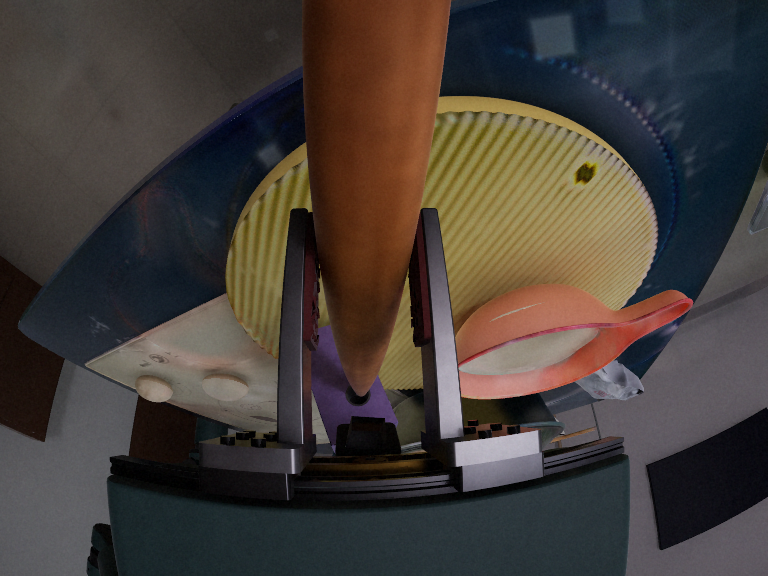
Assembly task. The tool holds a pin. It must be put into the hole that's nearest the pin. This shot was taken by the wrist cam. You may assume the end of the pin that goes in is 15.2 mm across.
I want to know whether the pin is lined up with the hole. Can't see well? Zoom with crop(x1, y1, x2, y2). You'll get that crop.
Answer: crop(300, 340, 400, 440)
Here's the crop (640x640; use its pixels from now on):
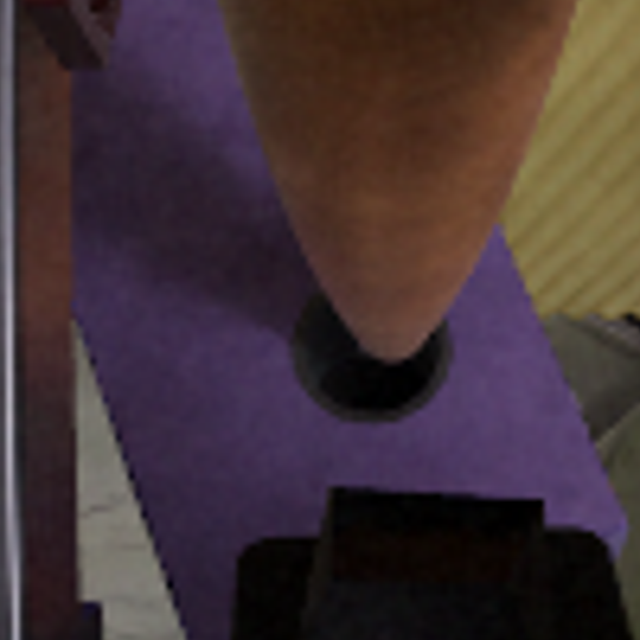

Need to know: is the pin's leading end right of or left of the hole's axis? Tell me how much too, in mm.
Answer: Right, 2.3 mm

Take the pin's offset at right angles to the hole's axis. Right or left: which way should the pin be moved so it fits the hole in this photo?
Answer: left

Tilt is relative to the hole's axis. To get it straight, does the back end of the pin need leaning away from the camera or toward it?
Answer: Away from the camera

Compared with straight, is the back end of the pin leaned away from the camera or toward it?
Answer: Toward the camera

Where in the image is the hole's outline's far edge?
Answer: (370, 284)

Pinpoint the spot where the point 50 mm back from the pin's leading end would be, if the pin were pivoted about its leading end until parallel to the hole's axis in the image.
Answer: (389, 171)

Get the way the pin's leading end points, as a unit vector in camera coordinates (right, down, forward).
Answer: [-0.07, 0.51, 0.85]

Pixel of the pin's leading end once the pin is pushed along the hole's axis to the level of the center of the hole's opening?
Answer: (390, 355)

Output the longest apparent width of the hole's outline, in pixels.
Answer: 137 px

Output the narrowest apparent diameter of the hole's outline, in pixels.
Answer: 127 px

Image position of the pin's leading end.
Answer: (390, 330)

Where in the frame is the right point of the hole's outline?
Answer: (439, 347)

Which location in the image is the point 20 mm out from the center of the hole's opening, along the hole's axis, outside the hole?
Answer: (369, 294)

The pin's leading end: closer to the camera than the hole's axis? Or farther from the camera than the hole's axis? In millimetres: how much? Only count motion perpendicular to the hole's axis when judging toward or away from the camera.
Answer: Closer, 1.0 mm

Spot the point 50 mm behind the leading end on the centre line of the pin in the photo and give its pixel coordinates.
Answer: (393, 208)

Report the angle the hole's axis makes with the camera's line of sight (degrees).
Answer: 18 deg

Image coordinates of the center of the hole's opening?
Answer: (371, 347)
